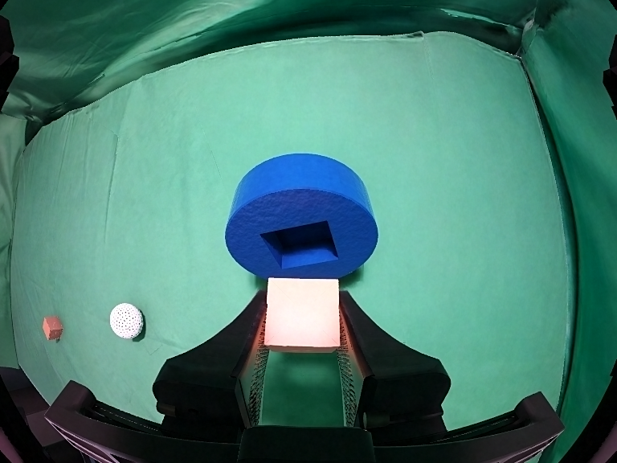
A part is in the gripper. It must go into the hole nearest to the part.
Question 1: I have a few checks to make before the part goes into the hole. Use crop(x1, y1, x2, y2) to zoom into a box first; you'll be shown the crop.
crop(180, 180, 390, 390)
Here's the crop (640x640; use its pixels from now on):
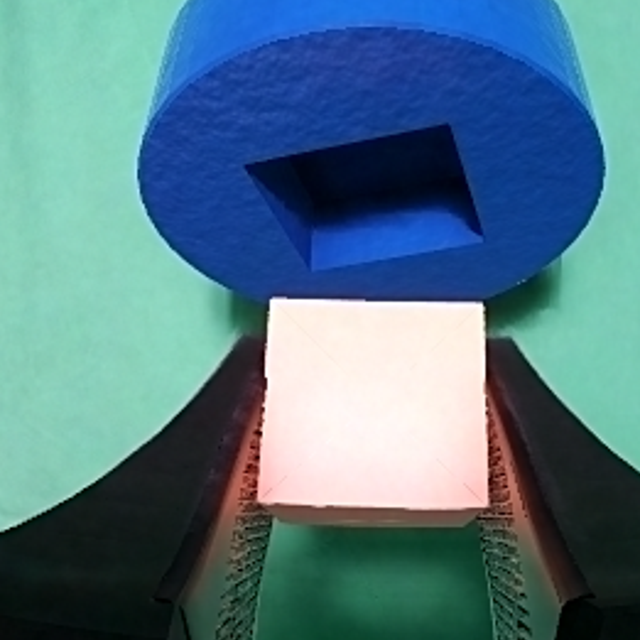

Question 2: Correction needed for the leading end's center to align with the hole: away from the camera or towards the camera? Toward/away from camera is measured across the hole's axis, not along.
away

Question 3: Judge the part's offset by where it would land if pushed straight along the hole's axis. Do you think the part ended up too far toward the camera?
Yes

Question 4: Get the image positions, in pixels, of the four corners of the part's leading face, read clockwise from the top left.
(270, 297), (483, 302), (462, 361), (289, 357)

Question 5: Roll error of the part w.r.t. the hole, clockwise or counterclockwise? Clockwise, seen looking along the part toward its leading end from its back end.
clockwise

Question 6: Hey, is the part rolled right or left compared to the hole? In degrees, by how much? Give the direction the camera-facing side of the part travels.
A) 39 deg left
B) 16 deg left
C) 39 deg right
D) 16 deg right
D

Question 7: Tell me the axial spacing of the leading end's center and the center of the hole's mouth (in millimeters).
28.2 mm

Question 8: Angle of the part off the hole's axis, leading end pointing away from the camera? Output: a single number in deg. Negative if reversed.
-9

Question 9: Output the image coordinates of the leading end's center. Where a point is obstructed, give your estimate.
(376, 333)

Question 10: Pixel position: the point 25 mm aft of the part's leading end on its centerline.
(372, 488)

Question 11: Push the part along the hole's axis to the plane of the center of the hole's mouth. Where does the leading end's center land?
(373, 195)

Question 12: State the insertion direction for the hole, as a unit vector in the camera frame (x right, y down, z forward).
[-0.03, -0.75, 0.66]

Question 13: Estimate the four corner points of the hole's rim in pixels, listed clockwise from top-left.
(242, 164), (449, 123), (485, 241), (310, 271)

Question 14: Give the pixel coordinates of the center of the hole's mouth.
(371, 206)

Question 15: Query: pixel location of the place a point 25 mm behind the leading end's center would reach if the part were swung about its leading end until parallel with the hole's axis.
(379, 483)
